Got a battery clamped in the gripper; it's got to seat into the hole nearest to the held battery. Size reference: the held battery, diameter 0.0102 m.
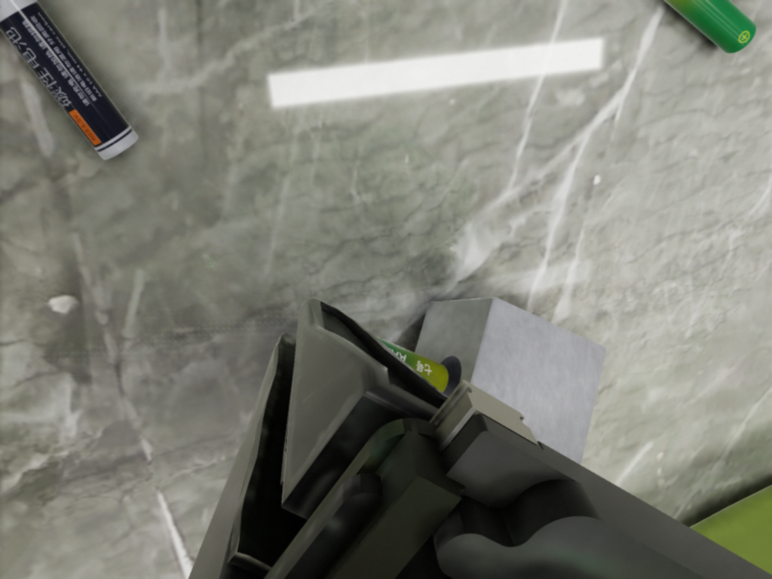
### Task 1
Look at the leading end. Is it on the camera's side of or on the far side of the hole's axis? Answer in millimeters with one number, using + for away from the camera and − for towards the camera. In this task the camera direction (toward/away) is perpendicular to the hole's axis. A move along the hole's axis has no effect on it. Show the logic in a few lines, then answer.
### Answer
Leading end at [436, 381], hole at [446, 378]
Gap along the axis ≈ 2.7 mm
Pushed straight in, it lands at [444, 384]
Its miss has a component of 0.1 px away from the camera
Scale that way ≈ 1.91 px/mm
Offset = 0.1 / 1.91 = 0.1 mm
Answer: 0.1
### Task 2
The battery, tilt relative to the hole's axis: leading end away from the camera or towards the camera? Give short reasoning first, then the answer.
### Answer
If it were straight, the battery would be seen about 58° from end-on
It's seen about 50° from end-on
Its back end leans 58 - 50 = 8° towards the camera, so its leading end points away from the camera
Answer: Away
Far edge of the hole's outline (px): [434, 374]
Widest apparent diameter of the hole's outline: 47 px
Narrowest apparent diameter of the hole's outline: 26 px
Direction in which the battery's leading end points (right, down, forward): [0.76, 0.37, 0.54]
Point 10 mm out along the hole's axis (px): [418, 367]
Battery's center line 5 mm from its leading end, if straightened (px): [422, 376]
